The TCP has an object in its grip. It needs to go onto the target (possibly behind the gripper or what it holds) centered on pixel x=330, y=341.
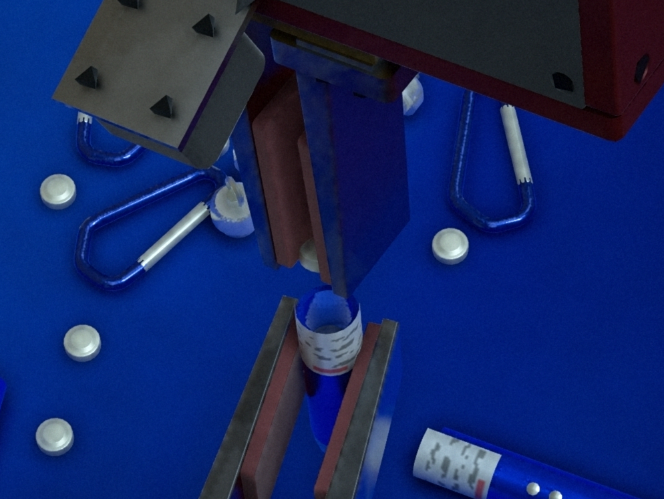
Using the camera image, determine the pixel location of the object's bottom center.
(321, 260)

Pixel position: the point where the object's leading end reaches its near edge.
(323, 273)

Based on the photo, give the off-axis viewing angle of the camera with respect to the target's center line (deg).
27°

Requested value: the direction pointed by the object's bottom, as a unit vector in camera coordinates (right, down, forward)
[-0.02, 0.81, 0.58]

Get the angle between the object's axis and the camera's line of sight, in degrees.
54°

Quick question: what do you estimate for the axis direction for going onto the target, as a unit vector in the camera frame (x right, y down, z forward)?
[0.07, 0.50, 0.87]

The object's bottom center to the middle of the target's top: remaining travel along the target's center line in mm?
31.8 mm

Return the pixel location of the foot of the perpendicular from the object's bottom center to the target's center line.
(324, 269)

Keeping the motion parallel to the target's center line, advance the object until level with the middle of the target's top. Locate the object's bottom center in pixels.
(327, 333)

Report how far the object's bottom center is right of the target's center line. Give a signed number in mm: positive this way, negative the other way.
-0.5

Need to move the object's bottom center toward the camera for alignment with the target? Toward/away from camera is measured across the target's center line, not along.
yes

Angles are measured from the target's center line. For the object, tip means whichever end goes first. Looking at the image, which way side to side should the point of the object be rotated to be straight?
Right

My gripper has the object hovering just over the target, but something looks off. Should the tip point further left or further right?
Further right.

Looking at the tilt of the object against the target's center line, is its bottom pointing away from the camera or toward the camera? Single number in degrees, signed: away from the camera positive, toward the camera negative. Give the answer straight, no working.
-24
